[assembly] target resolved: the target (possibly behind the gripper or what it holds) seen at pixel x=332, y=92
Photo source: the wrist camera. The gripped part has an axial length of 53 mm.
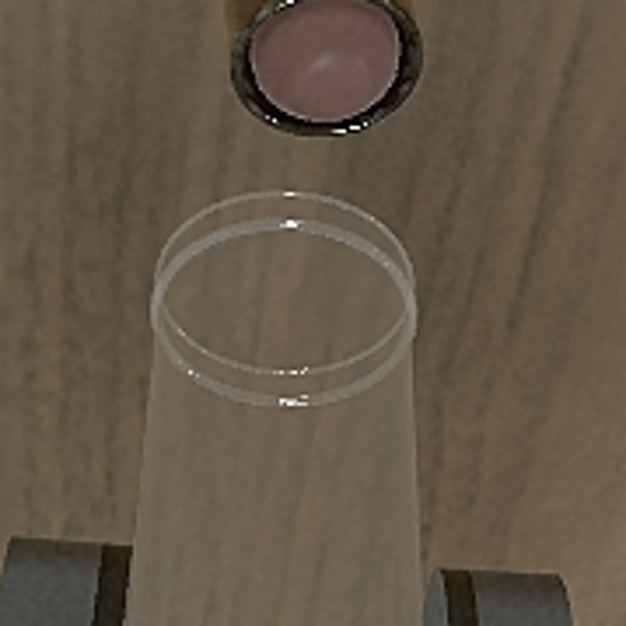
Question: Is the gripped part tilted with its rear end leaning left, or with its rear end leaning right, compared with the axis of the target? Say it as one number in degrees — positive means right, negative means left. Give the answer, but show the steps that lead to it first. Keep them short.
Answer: Leading end at (284, 284)
20 mm back along its center line: (277, 523)
If it were straight, that would be at (314, 525)
The difference has a component of 35.9 px left
At about 16.39 px/mm, that's 35.9 / 16.39 = 2.2 mm
Its rear end leans asin(2.2 / 20) = 6° that way, so its leading end points right
Final answer: -6
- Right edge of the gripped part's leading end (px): (414, 276)
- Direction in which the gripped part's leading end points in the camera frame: [0.03, -0.59, 0.80]
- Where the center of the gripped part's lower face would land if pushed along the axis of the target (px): (266, 136)
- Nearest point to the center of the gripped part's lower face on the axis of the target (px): (357, 238)
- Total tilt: 6°
